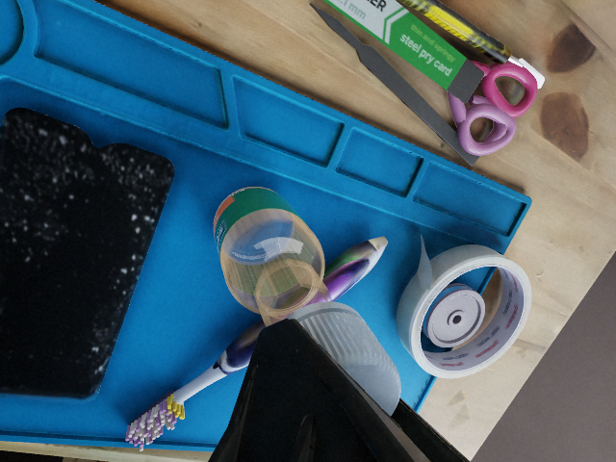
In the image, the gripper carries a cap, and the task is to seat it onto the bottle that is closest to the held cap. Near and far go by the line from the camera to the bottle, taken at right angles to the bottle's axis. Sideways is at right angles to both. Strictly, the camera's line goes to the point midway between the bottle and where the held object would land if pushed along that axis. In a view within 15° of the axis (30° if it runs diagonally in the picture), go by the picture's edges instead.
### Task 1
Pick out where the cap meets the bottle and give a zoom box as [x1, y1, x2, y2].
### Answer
[180, 200, 420, 440]
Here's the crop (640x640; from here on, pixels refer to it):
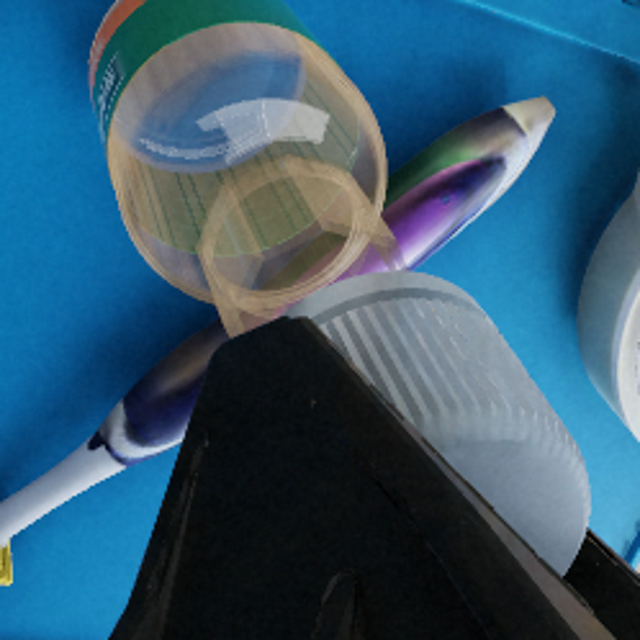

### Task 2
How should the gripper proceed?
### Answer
Swing the cap's back end 4° toward the viewer, pivoting on its leading end. Shift the cap 4 mm away from the viewer. Then push it straight on.
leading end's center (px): (365, 391)
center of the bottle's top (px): (324, 311)
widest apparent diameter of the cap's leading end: 289 px
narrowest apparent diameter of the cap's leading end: 209 px
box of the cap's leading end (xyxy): [224, 270, 495, 503]
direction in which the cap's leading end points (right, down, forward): [-0.31, -0.41, 0.86]
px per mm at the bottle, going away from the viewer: 6.2
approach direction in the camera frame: [-0.29, -0.35, 0.89]
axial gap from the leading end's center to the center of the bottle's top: 22 mm
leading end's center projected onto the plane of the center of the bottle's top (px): (310, 286)
